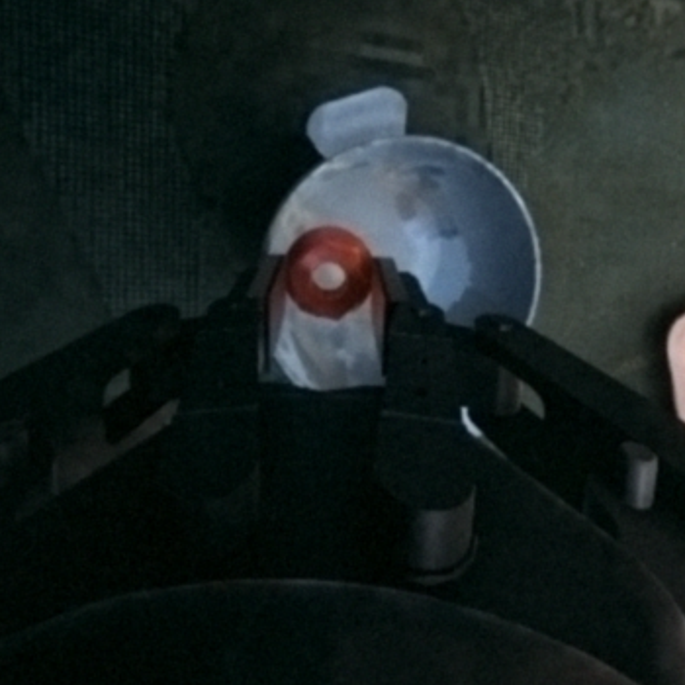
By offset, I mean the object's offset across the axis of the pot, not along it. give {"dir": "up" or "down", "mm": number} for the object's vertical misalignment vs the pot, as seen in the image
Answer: {"dir": "up", "mm": 9}
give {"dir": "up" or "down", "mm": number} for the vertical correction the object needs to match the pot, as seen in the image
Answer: {"dir": "down", "mm": 9}
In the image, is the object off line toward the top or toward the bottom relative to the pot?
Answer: Toward the top
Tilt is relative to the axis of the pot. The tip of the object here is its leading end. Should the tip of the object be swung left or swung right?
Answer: It should be swung left.
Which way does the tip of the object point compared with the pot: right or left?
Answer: Right
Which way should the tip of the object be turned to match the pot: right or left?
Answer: Left
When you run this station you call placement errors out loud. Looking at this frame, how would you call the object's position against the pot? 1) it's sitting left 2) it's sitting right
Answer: 1
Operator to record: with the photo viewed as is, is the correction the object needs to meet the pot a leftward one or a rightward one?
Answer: Rightward
